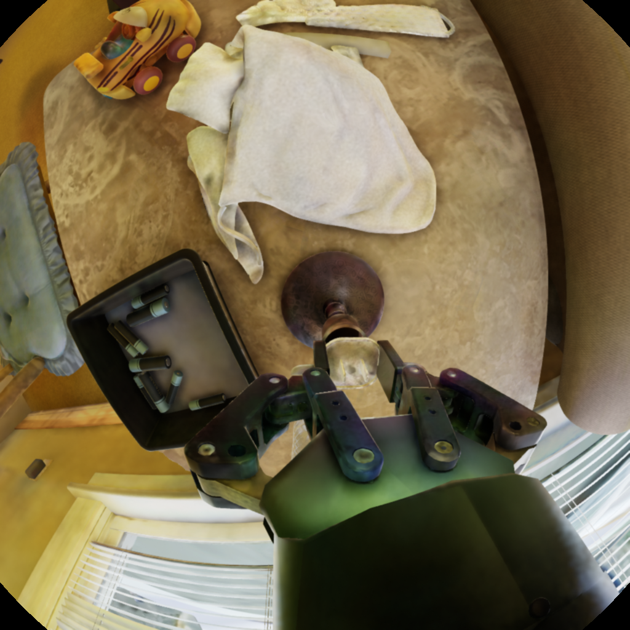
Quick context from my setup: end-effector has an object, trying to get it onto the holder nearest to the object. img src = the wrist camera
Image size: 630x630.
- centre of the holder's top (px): (344,347)
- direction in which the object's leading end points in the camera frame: [-0.04, -0.32, 0.95]
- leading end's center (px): (350,362)
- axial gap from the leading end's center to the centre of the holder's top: 3.7 mm
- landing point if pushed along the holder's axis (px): (349,359)
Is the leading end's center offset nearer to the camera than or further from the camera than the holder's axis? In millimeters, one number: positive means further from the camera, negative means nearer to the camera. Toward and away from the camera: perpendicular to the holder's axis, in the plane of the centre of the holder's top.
9.4
